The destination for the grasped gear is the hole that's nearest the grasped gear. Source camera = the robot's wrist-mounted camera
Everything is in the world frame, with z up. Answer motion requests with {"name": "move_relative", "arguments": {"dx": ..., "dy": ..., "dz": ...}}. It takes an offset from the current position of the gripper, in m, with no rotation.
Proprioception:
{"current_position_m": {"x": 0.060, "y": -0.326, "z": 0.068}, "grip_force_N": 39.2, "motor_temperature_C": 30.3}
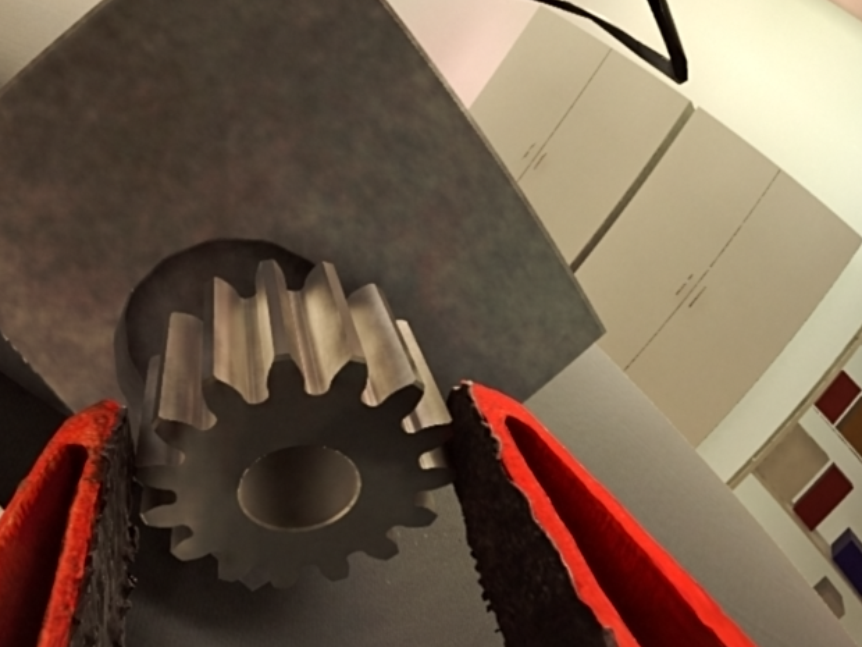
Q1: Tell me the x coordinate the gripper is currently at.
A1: 0.060 m
